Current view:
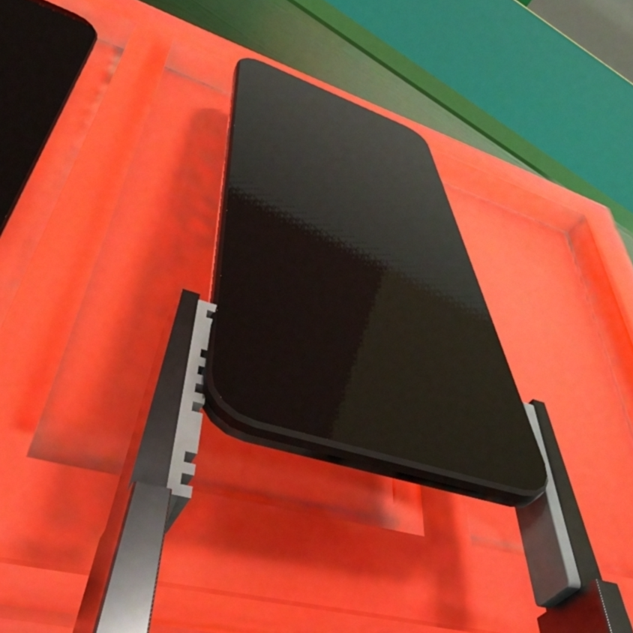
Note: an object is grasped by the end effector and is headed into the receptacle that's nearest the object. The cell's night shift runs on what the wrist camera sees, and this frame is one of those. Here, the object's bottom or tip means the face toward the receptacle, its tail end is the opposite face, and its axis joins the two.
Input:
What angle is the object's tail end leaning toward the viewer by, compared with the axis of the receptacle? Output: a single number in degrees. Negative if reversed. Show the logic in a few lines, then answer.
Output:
If it were straight, the object would be seen about 54° from end-on
It's seen about 62° from end-on
Its tail end leans 62 - 54 = 8° away from the viewer, so its bottom points toward the viewer
Final answer: -8
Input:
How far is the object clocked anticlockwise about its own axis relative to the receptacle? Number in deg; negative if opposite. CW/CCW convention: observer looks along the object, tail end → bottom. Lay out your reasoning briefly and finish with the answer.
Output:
Across its bottom, its midline runs from (219, 187) to (460, 277)
Matched to the receptacle, that would run from (219, 186) to (460, 278)
So it's rolled about 0°
Final answer: 0
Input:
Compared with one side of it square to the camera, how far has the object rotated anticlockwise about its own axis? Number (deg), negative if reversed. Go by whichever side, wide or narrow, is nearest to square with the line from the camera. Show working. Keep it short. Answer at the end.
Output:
Across its bottom, its midline runs from (219, 187) to (460, 277)
Square to the camera, that would run from (230, 165) to (463, 304)
So it's rolled about 21° anticlockwise
Final answer: 21
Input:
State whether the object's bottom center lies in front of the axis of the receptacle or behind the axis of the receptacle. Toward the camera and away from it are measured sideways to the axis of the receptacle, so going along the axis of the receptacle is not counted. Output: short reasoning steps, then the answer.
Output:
Bottom at (347, 235), receptacle at (271, 238)
Gap along the axis ≈ 20.0 mm
Pushed straight in, it lands at (316, 279)
Its miss has a component of 10.1 px toward the viewer
Scale that way ≈ 2.17 px/mm
Offset = 10.1 / 2.17 = 4.7 mm
Final answer: in front
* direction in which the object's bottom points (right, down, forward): [-0.47, 0.75, 0.46]
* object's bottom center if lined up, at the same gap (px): (300, 192)
